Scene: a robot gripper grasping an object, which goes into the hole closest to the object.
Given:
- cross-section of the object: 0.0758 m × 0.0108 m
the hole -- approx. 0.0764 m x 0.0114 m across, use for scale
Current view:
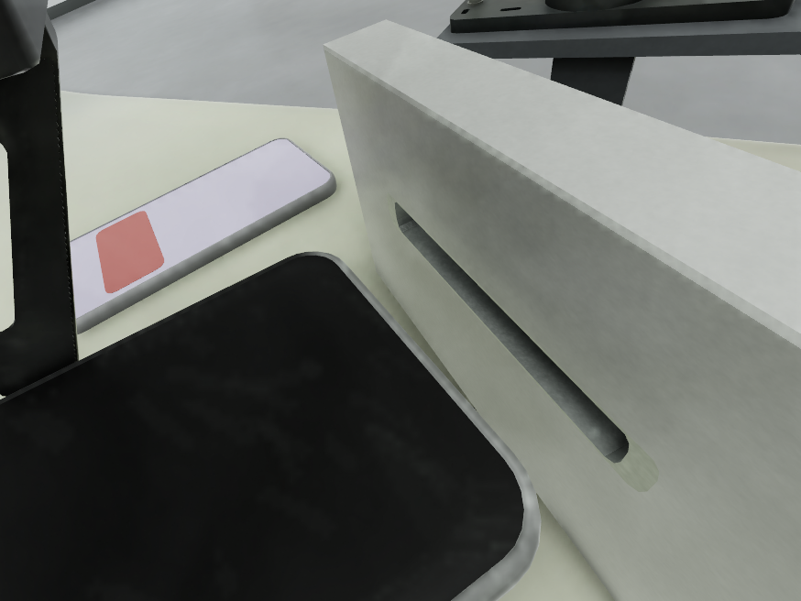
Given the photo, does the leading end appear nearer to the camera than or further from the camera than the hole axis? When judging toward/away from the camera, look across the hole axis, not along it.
Nearer
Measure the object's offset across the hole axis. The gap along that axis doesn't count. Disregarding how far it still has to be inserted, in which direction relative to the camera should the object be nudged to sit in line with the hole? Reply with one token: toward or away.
away
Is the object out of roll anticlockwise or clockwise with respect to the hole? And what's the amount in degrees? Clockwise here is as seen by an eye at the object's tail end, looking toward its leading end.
0°
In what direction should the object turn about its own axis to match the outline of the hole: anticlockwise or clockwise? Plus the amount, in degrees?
0°
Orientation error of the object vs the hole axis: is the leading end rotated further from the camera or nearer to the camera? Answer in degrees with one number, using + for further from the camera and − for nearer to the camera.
+6
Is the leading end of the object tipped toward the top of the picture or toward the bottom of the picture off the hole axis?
Up
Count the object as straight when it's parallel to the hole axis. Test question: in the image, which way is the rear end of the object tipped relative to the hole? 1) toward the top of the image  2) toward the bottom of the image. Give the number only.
2
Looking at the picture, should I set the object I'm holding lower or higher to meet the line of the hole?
higher
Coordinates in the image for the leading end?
(412, 346)
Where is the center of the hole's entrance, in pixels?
(476, 299)
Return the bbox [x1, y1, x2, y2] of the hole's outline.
[395, 202, 628, 462]
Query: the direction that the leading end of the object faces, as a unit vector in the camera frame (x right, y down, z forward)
[0.87, -0.44, 0.24]
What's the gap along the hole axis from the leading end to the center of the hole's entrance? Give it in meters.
0.0196 m
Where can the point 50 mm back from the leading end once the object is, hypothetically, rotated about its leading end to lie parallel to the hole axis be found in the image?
(183, 463)
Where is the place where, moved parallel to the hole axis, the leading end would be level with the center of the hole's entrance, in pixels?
(494, 305)
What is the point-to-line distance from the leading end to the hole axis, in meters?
0.0074 m
